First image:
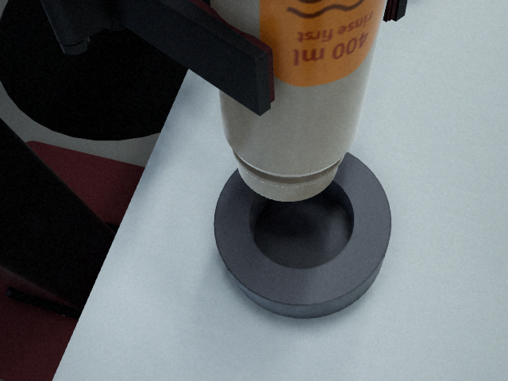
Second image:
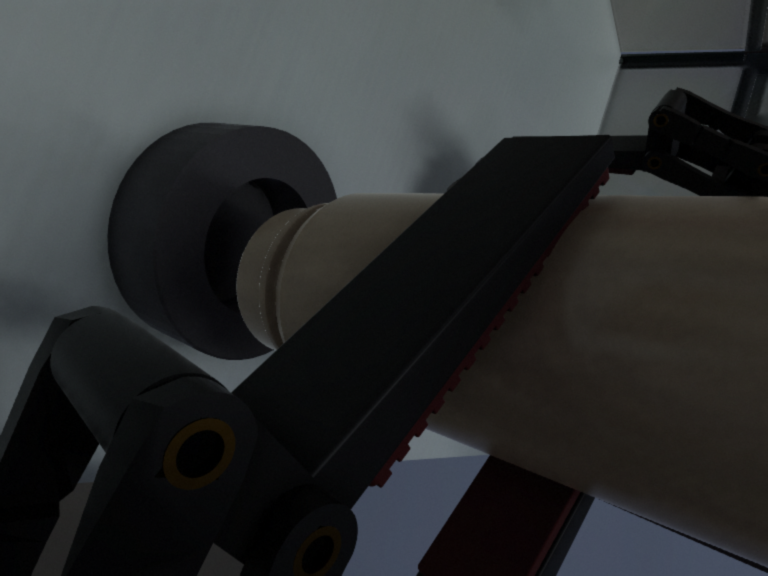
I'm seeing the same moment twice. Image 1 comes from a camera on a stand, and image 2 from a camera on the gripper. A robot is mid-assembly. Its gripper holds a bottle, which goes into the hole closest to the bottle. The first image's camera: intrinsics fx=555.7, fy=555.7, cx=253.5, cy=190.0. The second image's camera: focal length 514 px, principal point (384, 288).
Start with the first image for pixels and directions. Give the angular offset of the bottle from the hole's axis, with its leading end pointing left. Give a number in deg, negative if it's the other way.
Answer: 6
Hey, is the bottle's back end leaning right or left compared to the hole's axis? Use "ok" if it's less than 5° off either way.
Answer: Right
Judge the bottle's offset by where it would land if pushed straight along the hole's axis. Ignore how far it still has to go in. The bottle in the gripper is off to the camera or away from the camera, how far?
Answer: Away from the camera, 15.8 mm.
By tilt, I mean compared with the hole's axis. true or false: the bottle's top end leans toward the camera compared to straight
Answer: false
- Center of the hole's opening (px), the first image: (300, 217)
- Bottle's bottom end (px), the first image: (287, 158)
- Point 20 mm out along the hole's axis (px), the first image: (299, 202)
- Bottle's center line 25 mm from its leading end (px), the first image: (289, 124)
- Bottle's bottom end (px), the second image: (300, 281)
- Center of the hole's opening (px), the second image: (264, 248)
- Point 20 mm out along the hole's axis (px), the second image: (301, 258)
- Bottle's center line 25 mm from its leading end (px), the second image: (352, 291)
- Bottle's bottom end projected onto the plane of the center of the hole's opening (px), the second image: (230, 259)
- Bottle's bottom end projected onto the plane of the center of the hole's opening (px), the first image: (291, 190)
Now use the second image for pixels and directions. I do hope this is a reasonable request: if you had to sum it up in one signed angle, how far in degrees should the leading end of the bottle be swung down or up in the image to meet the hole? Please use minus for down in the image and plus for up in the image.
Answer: +4°
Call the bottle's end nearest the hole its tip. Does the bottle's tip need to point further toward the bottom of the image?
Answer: No
